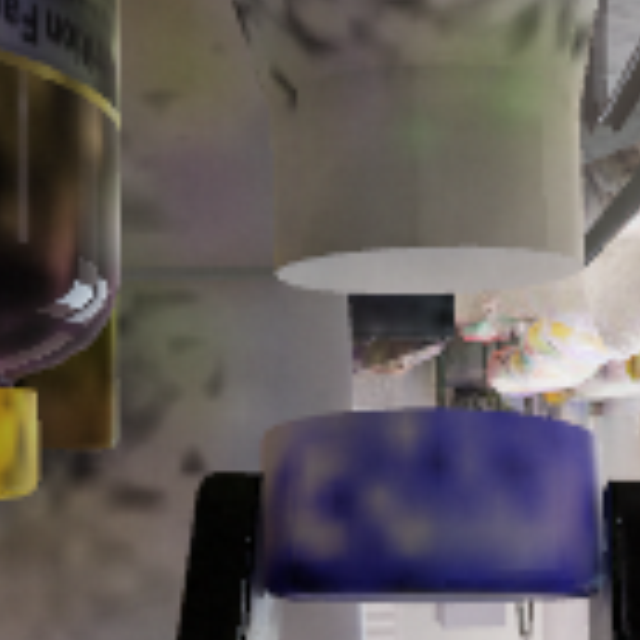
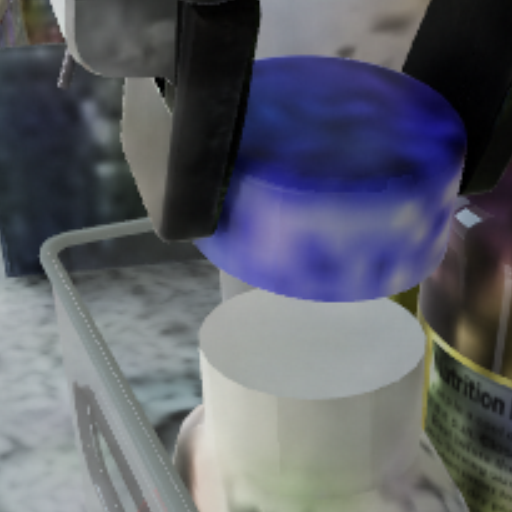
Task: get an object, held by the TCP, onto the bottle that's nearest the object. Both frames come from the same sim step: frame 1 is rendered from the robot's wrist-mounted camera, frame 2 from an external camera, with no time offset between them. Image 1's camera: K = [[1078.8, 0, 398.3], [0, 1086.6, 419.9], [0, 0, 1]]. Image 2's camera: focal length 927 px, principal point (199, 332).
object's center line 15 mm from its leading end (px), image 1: (429, 574)
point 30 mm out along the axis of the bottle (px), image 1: (431, 540)
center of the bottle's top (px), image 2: (311, 333)
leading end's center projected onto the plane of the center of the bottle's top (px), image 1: (427, 275)
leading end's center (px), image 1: (429, 440)
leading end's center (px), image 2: (314, 222)
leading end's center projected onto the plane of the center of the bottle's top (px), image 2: (311, 333)
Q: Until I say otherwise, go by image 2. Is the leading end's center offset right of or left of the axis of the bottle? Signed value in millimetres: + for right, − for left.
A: 0.0
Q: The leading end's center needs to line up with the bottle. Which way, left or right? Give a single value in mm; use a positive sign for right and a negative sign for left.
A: 0.0
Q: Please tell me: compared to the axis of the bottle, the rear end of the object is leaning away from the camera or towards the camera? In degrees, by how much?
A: towards, 9 degrees
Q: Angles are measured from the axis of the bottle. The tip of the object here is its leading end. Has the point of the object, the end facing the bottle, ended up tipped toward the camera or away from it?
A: Away from it
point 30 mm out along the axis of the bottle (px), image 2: (315, 147)
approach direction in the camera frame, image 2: [0.04, 0.87, 0.49]
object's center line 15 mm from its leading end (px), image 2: (325, 128)
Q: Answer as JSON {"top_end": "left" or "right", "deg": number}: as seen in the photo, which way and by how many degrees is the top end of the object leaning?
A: {"top_end": "right", "deg": 5}
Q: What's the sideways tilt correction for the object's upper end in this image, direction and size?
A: Left, 5°
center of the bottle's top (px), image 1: (428, 275)
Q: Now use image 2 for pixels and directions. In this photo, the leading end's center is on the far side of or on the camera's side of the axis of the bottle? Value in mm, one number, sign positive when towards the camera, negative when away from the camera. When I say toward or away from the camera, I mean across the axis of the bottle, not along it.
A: -0.1
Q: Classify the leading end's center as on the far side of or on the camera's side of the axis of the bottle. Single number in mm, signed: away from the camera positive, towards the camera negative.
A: 0.1
